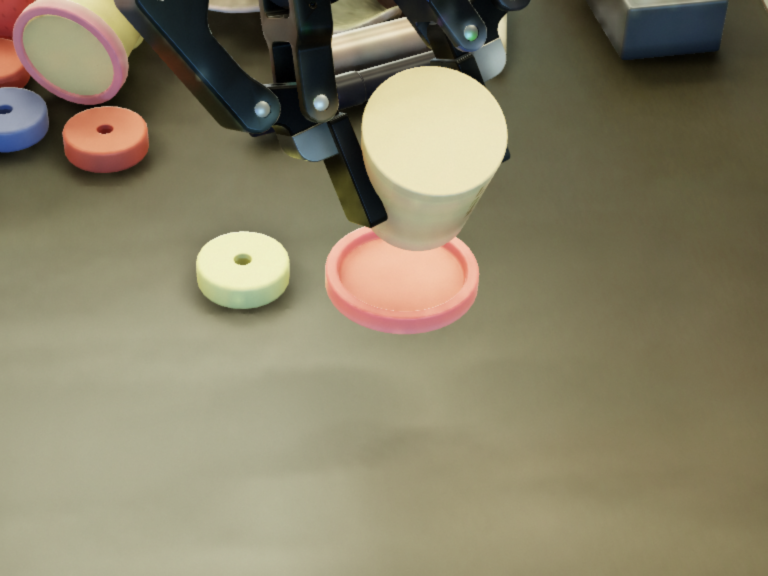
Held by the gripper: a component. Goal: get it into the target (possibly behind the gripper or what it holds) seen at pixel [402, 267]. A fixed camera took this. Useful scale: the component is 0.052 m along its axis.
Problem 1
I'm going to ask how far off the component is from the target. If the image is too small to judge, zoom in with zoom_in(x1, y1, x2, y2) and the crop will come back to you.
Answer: zoom_in(240, 50, 610, 420)
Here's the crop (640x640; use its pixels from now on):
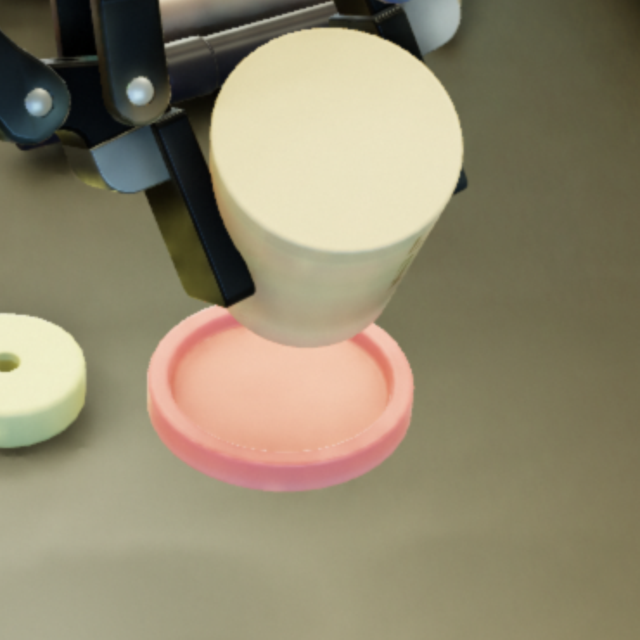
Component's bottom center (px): x=302, y=262
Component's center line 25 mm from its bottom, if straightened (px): x=307, y=158
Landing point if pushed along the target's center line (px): x=296, y=372
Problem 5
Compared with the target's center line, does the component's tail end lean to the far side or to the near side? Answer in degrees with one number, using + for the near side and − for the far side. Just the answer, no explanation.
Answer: 26.7
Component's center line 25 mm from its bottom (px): x=318, y=205
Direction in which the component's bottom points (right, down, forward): [-0.11, 0.38, 0.92]
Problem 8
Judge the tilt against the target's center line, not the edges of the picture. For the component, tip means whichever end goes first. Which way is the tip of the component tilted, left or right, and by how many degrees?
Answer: Left, 5.7 degrees
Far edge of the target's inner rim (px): x=284, y=306
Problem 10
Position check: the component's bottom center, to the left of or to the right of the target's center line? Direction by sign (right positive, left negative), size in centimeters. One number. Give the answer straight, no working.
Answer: 0.3
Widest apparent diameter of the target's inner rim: 223 px
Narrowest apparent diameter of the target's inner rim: 143 px
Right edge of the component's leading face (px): x=396, y=271
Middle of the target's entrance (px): x=280, y=376
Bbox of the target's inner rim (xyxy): [169, 306, 391, 450]
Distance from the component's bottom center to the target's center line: 0.4 cm
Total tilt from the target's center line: 27.3 degrees
